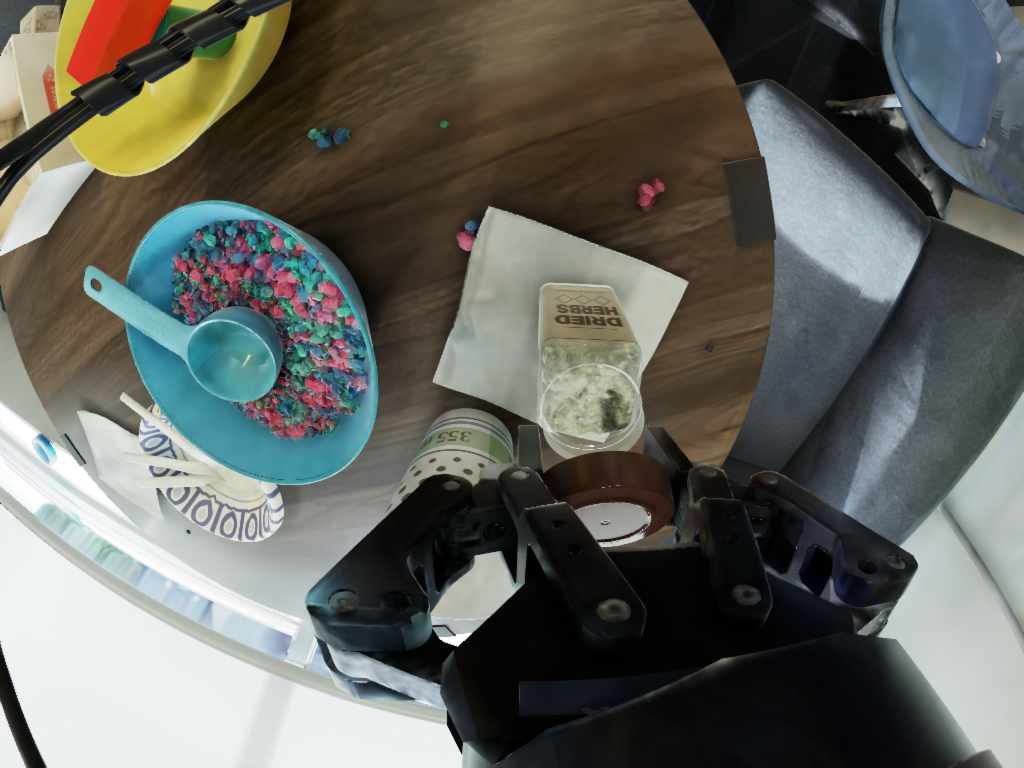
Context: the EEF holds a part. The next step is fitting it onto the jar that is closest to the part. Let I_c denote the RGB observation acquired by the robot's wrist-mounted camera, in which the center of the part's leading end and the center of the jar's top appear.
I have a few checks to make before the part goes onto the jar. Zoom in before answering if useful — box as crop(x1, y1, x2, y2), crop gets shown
crop(460, 340, 730, 610)
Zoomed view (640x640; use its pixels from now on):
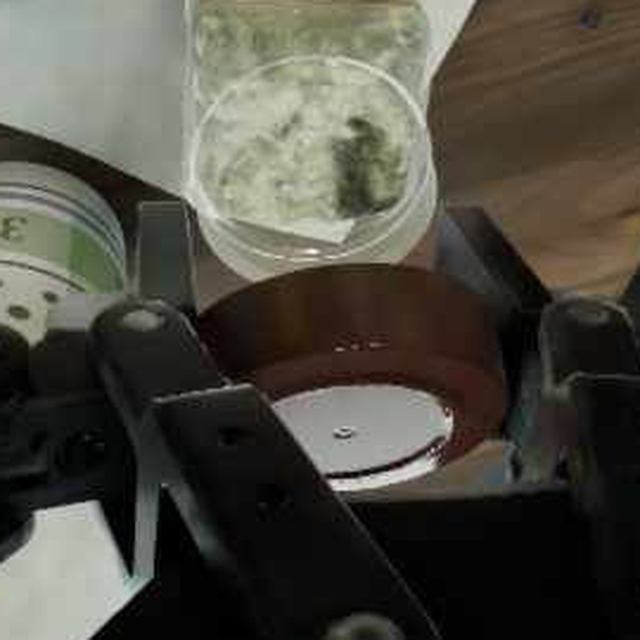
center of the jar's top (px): (317, 201)
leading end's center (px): (337, 352)
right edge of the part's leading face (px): (495, 330)
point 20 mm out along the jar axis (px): (330, 285)
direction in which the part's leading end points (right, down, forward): [0.02, -0.72, 0.69]
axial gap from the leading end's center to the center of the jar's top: 26.4 mm
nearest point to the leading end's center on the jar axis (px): (335, 316)
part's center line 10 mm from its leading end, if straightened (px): (344, 405)

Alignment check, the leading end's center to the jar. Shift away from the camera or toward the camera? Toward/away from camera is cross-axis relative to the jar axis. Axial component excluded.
toward

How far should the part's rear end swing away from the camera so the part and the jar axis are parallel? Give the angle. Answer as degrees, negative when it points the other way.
-15
